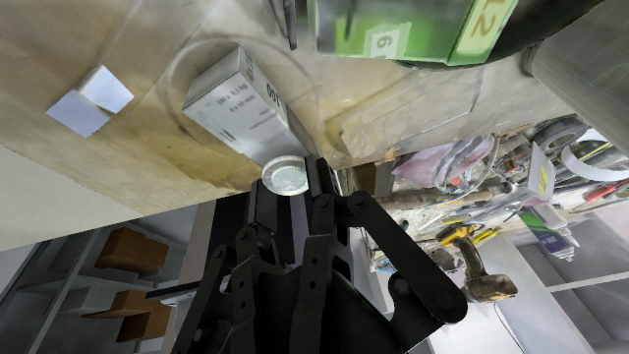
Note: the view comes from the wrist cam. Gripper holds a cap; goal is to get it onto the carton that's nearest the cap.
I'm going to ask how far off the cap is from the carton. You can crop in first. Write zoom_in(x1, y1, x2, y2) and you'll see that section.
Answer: zoom_in(220, 100, 380, 260)
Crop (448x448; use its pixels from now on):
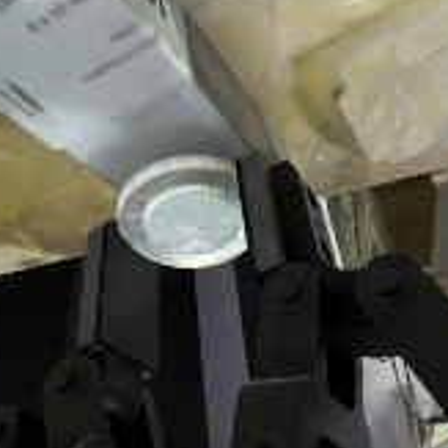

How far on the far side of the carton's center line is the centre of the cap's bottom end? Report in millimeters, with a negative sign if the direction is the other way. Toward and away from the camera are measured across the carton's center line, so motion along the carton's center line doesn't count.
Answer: 4

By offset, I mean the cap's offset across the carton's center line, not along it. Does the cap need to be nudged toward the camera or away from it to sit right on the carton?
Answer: Toward it

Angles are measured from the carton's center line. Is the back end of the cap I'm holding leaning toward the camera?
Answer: Yes.

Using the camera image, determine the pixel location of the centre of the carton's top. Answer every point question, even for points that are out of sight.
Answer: (192, 178)

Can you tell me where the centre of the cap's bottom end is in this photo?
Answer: (192, 208)

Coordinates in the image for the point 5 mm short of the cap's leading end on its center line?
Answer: (193, 222)

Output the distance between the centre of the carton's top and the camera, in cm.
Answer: 15.5 cm

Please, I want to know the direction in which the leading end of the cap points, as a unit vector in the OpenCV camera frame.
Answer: [-0.12, -0.73, 0.67]

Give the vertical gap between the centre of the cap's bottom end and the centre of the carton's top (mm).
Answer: 7

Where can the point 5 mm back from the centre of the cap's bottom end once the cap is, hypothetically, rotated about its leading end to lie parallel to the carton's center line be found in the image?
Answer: (194, 223)

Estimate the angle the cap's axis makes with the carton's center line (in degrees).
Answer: 5
